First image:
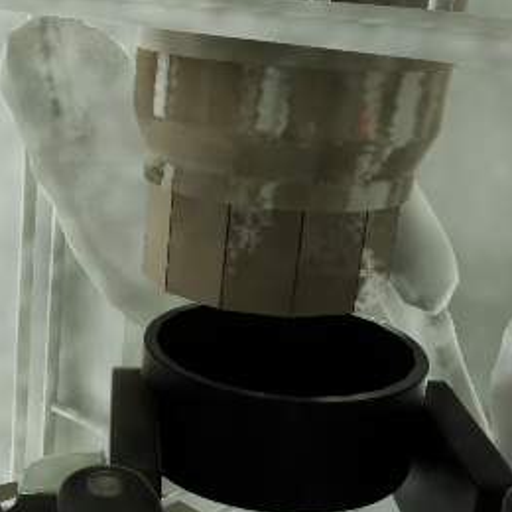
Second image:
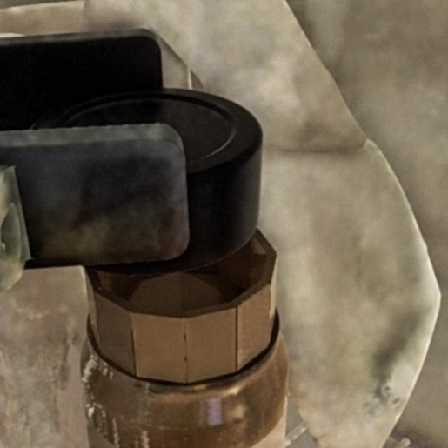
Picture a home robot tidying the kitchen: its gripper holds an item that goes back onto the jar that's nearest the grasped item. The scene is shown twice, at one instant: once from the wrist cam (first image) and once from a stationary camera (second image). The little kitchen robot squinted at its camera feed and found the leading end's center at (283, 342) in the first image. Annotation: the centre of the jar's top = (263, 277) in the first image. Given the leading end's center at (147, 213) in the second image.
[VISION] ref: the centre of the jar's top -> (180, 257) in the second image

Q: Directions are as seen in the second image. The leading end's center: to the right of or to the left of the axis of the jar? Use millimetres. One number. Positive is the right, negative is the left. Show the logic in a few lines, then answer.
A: Leading end at (147, 213), jar at (180, 257)
Gap along the axis ≈ 8.8 mm
Pushed straight on, it lands at (149, 250)
Its miss has a component of 30.4 px to the left
Scale that way ≈ 4.9 px/mm
Offset = 30.4 / 4.9 = 6.2 mm
So: -6.2
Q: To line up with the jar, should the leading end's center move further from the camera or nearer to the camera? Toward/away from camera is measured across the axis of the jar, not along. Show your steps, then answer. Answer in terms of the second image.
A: The second image: leading end at (147, 213), jar at (180, 257)
The first image: leading end at (283, 342), jar at (263, 277)
Let g be the gap along the axis, d the offset away from the second image's camera, and s the offset to the right in the second image
s ≈ -6.2 mm
In the second image it looks 8.9 mm out along the axis: 0.83 g + 0.56 d + 0.01 s = 8.9
In the first image it looks 4.4 mm across the axis (right is positive): 0.97 d - 0.23 s = 4.4
Solving: g = 8.7 mm, d = 3.1 mm
So: Nearer
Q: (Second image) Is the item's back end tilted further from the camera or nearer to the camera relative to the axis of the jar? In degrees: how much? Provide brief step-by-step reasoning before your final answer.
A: If it were straight, the item would be seen about 59° from end-on
It's seen about 60° from end-on
Its back end leans 60 - 59 = 1° further from the camera, so its leading end points nearer to the camera
So: Further, 1°
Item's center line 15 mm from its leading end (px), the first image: (274, 427)
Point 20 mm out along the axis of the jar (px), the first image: (250, 390)
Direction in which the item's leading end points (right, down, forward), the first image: [0.03, -0.93, -0.36]
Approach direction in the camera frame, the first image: [0.06, -0.93, -0.35]
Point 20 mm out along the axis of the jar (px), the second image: (177, 169)
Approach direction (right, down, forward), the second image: [0.04, 0.84, 0.54]
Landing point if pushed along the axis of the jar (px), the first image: (290, 290)
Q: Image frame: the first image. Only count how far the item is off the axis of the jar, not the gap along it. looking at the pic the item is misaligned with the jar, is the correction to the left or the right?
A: to the left
